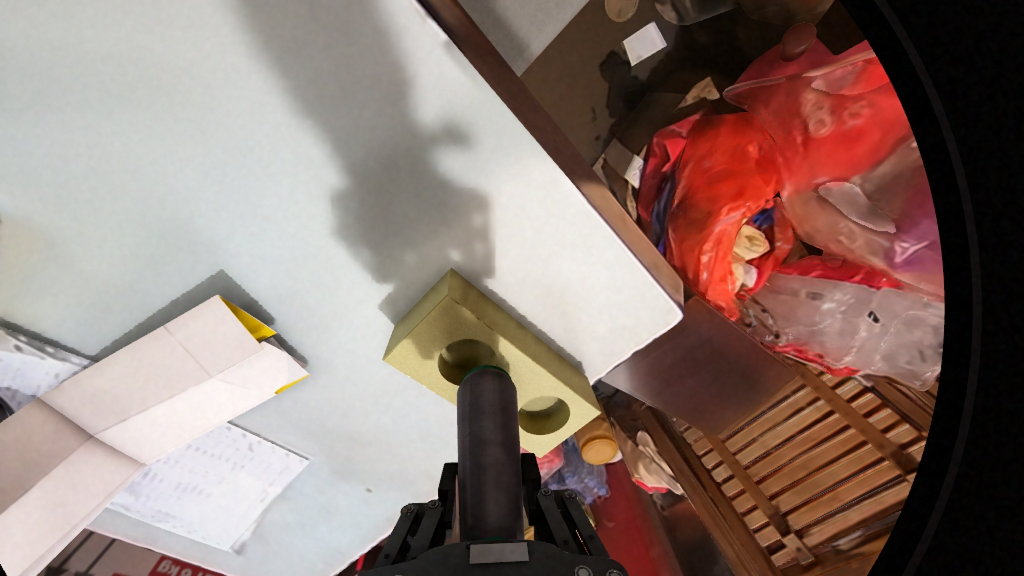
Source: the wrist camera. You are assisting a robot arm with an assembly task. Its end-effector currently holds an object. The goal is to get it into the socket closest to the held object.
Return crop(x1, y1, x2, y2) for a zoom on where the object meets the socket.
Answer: crop(350, 246, 680, 576)
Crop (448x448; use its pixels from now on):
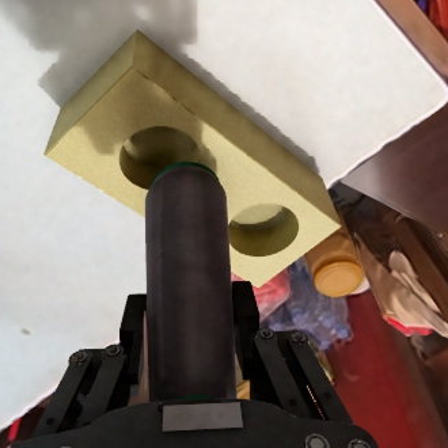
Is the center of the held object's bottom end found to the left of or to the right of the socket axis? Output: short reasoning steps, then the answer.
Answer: Leading end at (185, 190), socket at (160, 159)
Gap along the axis ≈ 6.6 mm
Pushed straight in, it lands at (185, 181)
Its miss has a component of 25.0 px to the right
Scale that way ≈ 2.03 px/mm
Offset = 25.0 / 2.03 = 12.3 mm
=> right
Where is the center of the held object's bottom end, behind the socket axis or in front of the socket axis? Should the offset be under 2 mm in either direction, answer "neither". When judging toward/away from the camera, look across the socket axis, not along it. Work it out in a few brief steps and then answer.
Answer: Leading end at (185, 190), socket at (160, 159)
Gap along the axis ≈ 6.6 mm
Pushed straight in, it lands at (185, 181)
Its miss has a component of 21.8 px away from the viewer
Scale that way ≈ 1.59 px/mm
Offset = 21.8 / 1.59 = 13.7 mm
=> behind
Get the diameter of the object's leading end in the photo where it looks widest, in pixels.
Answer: 71
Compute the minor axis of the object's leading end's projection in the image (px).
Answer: 55
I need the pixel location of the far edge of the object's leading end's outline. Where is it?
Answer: (185, 217)
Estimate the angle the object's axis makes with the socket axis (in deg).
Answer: 1
